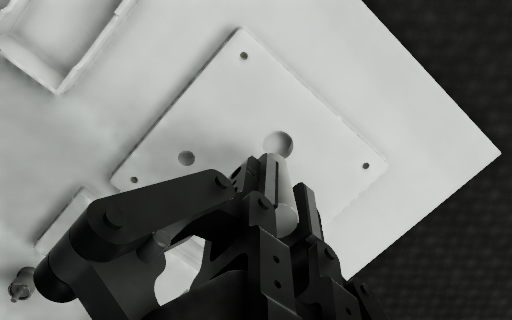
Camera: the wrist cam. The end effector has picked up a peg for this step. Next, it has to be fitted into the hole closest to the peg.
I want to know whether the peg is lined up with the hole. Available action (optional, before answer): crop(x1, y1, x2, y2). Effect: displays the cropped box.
crop(180, 120, 310, 250)
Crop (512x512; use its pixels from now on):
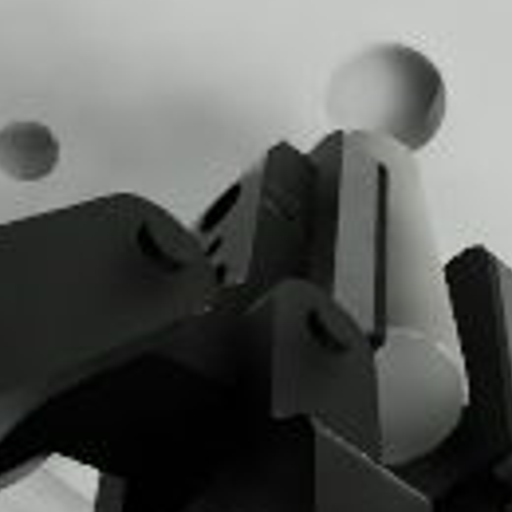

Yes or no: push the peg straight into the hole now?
No. Shift the peg 5 mm right and 3 mm to the near side. Then push it straight in.
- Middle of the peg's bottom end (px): (359, 186)
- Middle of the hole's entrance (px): (382, 103)
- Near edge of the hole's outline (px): (371, 44)
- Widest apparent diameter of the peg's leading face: 127 px
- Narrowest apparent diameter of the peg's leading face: 114 px
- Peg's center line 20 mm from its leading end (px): (370, 261)
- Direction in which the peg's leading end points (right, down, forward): [-0.03, -0.42, 0.91]
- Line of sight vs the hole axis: 23°
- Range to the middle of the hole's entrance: 22.5 cm
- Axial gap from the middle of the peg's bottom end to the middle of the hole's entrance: 18 mm
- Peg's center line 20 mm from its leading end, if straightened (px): (372, 260)
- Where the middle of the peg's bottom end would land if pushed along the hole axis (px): (349, 129)
